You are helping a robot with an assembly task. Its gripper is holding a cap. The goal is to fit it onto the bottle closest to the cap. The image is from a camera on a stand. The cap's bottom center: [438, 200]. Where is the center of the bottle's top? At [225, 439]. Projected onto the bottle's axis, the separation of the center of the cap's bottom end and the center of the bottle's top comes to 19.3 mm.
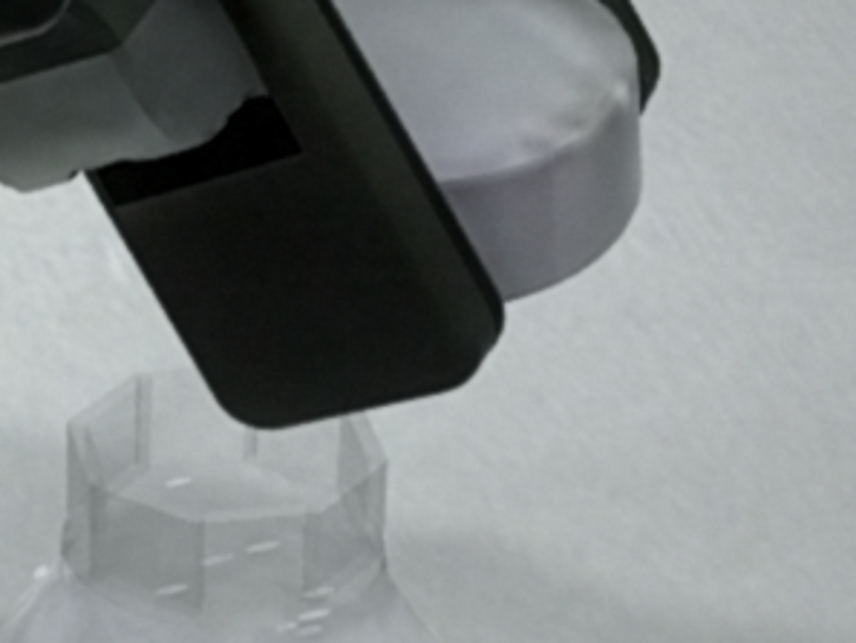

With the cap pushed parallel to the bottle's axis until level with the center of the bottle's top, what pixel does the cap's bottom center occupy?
[426, 428]
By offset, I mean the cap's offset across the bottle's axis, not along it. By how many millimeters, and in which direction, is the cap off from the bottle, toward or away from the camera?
3 mm away from the camera
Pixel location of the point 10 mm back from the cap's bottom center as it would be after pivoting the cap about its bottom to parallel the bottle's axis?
[445, 77]
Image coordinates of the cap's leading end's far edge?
[436, 89]
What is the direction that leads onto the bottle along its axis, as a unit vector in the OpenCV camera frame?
[0.01, 0.89, 0.46]
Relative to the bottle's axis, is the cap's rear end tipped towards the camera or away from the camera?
Towards
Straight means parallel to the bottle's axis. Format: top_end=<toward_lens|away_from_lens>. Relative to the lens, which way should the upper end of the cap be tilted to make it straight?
top_end=away_from_lens
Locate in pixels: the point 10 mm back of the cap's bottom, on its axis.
[429, 86]
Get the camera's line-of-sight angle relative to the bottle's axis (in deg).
60
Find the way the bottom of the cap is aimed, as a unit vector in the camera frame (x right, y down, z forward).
[0.14, 0.82, 0.56]
